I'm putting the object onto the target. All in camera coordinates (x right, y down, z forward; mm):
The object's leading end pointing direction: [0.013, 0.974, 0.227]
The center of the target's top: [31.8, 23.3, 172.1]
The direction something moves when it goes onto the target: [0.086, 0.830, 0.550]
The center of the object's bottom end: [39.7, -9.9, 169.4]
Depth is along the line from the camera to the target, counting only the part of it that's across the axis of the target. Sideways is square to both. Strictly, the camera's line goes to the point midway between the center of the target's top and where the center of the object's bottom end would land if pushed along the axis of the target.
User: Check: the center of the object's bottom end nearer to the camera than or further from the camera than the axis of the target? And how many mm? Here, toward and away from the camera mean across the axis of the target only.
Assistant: 18 mm further
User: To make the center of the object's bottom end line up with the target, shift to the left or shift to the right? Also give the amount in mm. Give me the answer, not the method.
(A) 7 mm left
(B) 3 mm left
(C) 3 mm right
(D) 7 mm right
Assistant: A
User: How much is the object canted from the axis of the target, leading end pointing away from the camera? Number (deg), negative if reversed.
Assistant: -21
